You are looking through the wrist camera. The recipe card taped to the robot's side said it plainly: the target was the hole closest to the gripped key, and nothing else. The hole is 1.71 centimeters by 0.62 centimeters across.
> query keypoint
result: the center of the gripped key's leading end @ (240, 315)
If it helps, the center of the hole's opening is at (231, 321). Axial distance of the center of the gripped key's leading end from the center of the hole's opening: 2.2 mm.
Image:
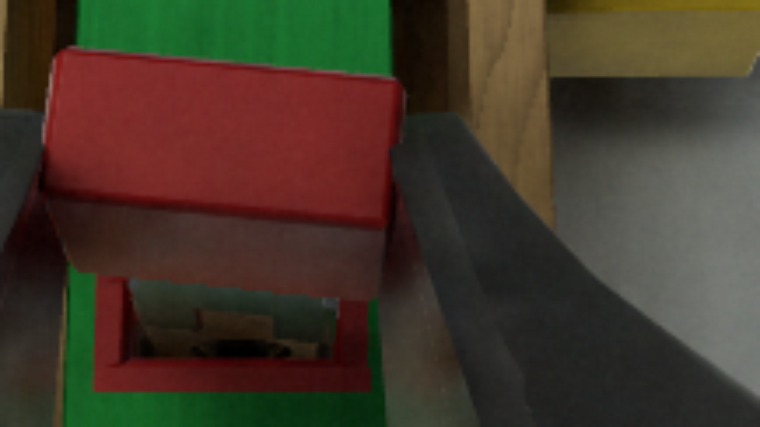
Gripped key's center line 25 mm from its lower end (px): (232, 242)
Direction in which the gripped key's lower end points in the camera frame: [0.05, 0.31, 0.95]
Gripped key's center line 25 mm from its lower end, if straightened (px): (226, 228)
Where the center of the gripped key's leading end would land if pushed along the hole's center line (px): (241, 322)
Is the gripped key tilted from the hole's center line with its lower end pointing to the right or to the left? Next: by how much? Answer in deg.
1.0° left
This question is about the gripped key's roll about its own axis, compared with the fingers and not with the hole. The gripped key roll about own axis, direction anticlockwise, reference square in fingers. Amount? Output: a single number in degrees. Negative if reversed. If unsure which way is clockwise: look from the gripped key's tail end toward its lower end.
-5.2
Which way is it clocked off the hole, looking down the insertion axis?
Clockwise
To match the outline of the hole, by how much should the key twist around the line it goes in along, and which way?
Anticlockwise, 5.9°.
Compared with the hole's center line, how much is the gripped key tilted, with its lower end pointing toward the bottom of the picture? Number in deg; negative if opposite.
-2.4
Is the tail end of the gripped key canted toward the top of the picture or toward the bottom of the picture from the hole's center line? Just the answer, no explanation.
Down
